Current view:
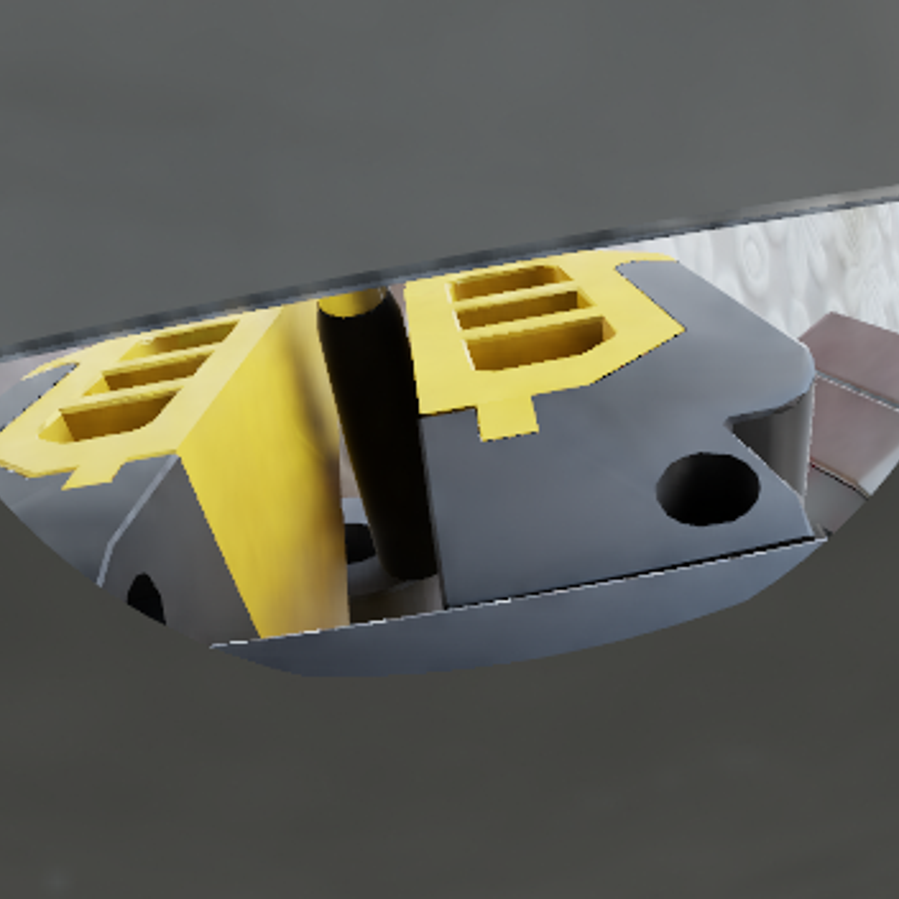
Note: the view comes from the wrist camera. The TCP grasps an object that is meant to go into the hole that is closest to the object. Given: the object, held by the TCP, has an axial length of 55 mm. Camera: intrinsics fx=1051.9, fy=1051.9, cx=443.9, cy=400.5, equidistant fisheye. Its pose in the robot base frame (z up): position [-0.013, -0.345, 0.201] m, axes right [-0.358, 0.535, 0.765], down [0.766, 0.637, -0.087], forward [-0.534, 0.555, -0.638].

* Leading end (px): (416, 549)
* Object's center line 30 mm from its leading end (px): (369, 367)
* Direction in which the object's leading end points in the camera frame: [0.15, 0.76, 0.63]
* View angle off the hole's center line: 61°
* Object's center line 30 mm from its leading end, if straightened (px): (397, 327)
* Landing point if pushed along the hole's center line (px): (417, 564)
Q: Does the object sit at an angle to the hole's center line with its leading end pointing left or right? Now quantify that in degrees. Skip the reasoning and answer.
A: Right, 7°
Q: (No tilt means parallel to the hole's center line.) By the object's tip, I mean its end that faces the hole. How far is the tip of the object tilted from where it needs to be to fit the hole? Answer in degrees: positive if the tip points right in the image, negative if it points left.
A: +7°
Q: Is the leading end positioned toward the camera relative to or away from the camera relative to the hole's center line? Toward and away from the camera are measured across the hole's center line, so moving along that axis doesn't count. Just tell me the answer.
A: Toward
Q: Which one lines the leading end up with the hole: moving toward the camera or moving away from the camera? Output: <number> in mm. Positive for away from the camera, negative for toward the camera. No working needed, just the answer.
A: 8
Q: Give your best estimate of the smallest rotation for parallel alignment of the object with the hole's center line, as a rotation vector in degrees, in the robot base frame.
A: [3, -7, -17]
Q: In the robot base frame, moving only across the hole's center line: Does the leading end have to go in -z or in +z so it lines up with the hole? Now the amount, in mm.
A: -z, 12 mm
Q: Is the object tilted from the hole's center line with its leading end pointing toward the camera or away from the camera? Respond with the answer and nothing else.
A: Away
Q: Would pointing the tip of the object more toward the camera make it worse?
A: No
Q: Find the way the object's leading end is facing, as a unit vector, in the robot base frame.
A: [0.19, 0.92, -0.35]
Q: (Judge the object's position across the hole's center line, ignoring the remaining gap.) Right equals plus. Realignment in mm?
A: -9 mm
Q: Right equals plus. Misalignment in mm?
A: 9 mm
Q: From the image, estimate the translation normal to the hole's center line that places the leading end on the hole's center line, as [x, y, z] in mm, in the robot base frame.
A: [-1.2, -3.1, -11.7]
